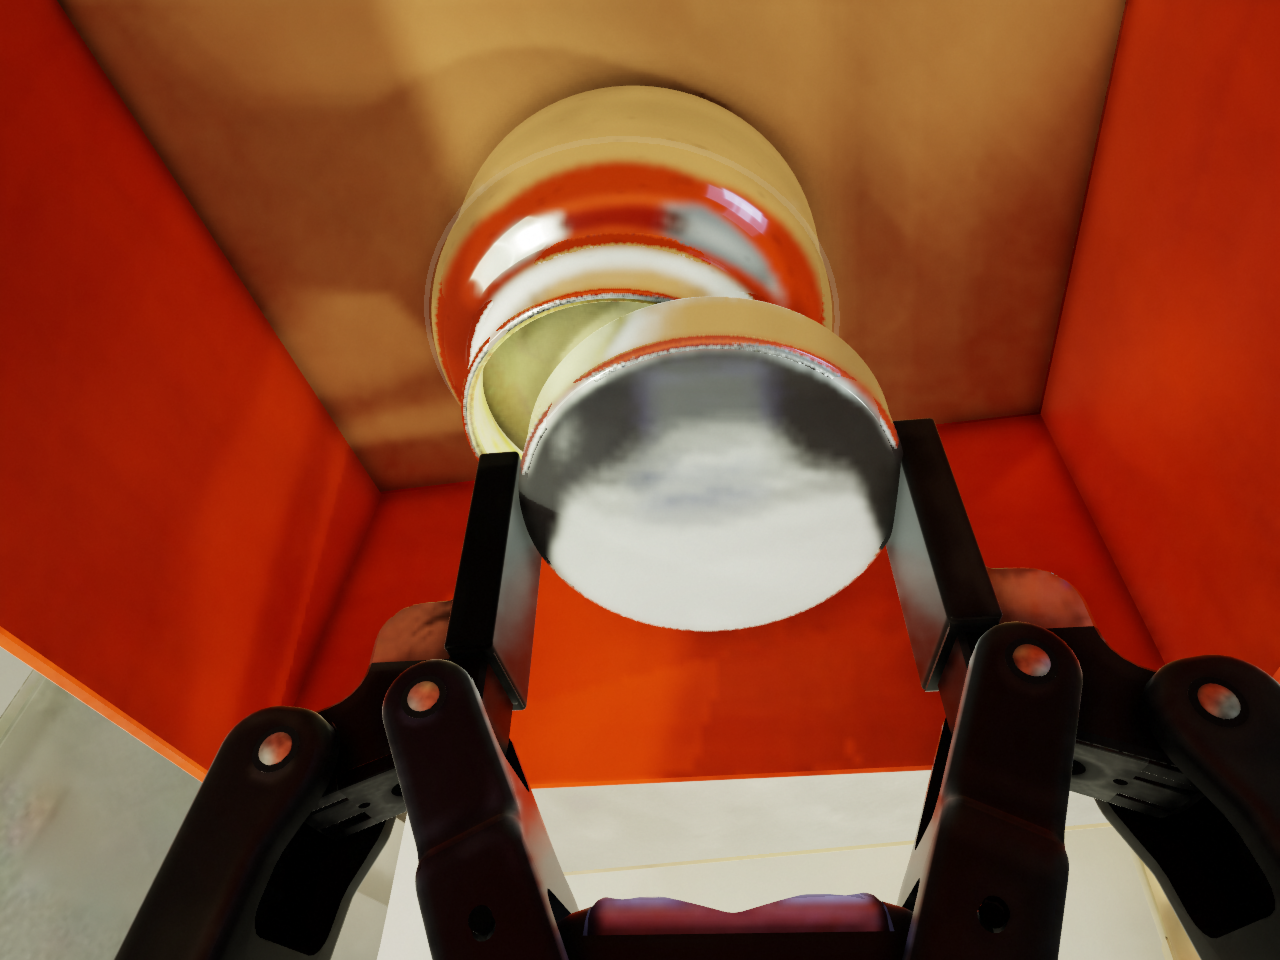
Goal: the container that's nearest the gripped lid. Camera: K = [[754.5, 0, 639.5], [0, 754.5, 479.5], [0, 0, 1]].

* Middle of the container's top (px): (622, 433)
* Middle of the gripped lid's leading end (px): (706, 460)
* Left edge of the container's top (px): (460, 429)
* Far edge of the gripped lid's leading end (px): (697, 583)
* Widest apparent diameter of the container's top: 328 px
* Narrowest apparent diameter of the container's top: 246 px
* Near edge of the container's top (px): (619, 289)
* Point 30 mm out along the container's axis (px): (611, 564)
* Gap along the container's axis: 4.3 mm
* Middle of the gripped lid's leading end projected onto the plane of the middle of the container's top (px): (706, 444)

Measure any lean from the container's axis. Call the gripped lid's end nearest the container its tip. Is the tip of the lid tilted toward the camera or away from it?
away

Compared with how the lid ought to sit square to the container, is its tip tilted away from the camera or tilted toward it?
Away from the camera

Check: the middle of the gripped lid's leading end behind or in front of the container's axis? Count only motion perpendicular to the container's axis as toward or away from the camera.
Behind

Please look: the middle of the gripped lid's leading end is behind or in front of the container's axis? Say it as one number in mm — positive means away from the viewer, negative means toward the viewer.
2.1
